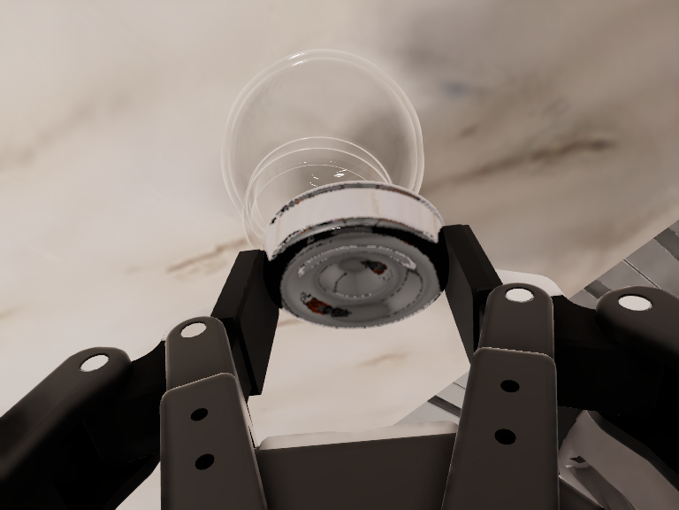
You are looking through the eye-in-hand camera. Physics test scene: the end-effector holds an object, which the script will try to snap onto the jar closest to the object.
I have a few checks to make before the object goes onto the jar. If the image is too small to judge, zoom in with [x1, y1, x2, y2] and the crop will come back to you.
[60, 20, 460, 420]
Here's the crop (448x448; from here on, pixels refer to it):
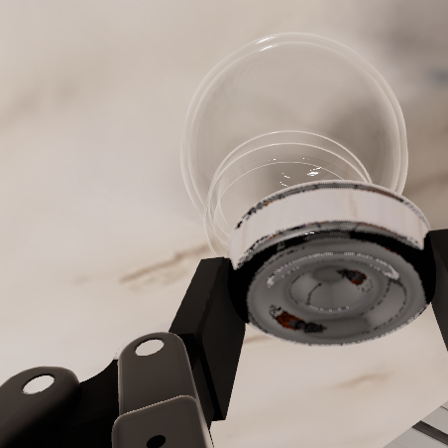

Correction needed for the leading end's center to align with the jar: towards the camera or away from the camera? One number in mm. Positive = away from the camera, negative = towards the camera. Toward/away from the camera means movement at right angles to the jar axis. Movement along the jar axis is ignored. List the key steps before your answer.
Leading end at (329, 252), jar at (290, 234)
Gap along the axis ≈ 9.7 mm
Pushed straight on, it lands at (329, 231)
Its miss has a component of 2.8 px towards the camera
Scale that way ≈ 3.02 px/mm
Offset = 2.8 / 3.02 = 0.9 mm
Final answer: 0.9

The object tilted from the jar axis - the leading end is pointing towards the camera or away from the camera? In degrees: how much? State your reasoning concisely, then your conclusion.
If it were straight, the object would be seen about 36° from end-on
It's seen about 51° from end-on
Its back end leans 51 - 36 = 15° away from the camera, so its leading end points towards the camera
Final answer: Towards, 15°
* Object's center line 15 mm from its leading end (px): (333, 301)
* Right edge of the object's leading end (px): (430, 250)
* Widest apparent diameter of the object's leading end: 205 px
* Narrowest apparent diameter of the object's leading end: 130 px
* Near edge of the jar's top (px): (289, 154)
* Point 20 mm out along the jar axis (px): (288, 280)
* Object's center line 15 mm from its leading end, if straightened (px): (331, 290)
